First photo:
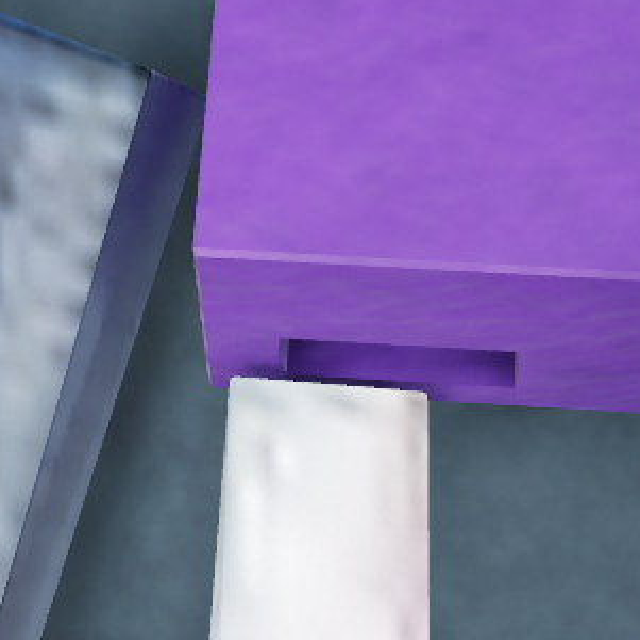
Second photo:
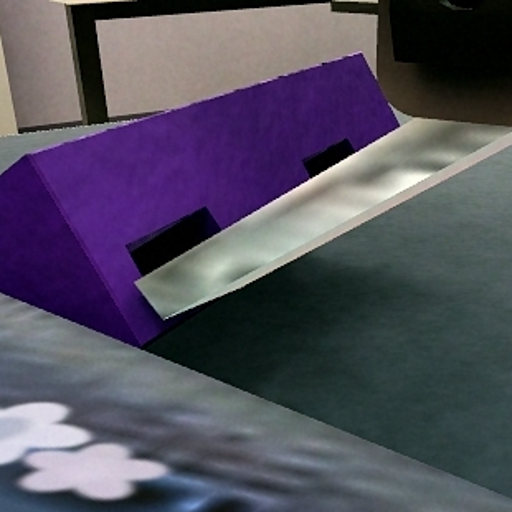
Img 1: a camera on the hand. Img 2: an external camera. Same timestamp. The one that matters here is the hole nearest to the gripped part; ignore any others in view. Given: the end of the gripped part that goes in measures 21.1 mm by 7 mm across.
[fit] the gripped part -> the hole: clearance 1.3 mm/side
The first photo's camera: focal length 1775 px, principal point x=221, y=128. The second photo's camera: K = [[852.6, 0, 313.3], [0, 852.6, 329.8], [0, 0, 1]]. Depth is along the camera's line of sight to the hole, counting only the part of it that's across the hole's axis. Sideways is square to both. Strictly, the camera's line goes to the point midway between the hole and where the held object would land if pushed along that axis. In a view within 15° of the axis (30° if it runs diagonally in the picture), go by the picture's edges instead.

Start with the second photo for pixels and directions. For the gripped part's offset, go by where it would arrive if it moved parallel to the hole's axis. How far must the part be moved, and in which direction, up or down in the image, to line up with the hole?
6 mm up

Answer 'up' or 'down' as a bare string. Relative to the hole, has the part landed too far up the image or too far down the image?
down

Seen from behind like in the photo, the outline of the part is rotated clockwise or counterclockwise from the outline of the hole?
clockwise

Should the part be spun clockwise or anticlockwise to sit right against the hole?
anticlockwise

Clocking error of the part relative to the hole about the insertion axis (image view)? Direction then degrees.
CW 7 deg

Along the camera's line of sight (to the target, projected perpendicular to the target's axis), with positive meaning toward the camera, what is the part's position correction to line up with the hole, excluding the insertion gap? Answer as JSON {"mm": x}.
{"mm": -7}

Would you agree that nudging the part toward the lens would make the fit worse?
Yes
